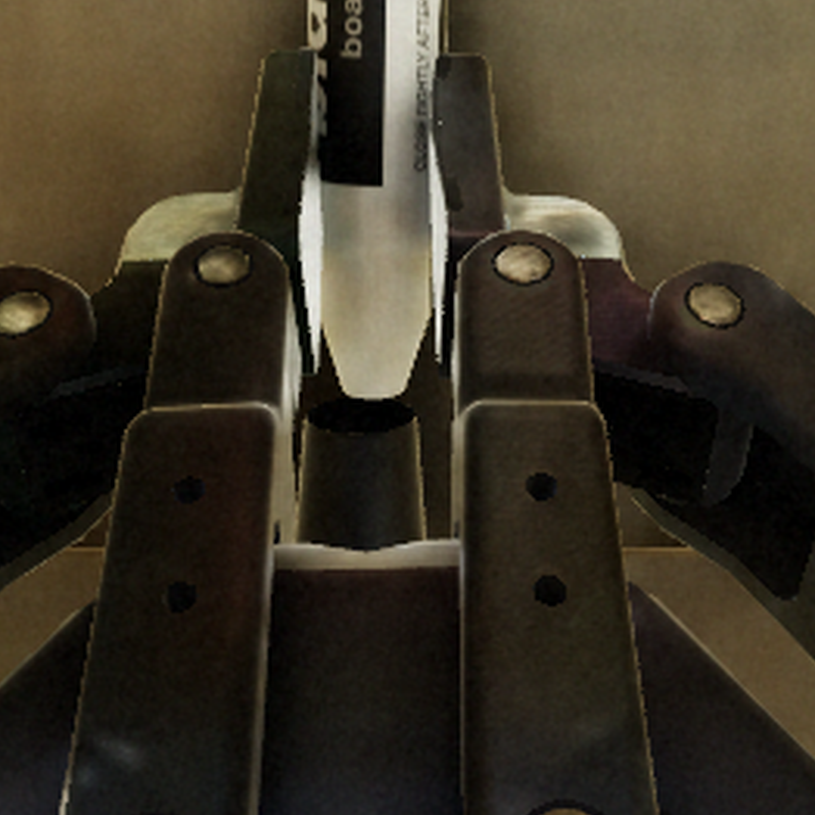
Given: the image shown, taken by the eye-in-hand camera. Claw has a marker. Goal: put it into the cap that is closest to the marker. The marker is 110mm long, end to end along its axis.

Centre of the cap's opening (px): (360, 417)
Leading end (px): (373, 388)
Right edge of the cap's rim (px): (415, 416)
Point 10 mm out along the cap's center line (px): (361, 344)
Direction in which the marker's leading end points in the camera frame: [-0.02, 0.99, 0.12]
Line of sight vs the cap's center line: 71 degrees
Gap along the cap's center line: 5 mm
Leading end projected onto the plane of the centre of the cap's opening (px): (373, 423)
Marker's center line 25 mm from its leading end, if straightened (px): (375, 201)
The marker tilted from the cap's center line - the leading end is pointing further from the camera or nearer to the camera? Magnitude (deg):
1 degree further
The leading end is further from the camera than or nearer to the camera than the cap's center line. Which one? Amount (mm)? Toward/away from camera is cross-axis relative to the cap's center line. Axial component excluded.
2 mm nearer
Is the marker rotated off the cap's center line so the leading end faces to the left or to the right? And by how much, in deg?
0 degrees
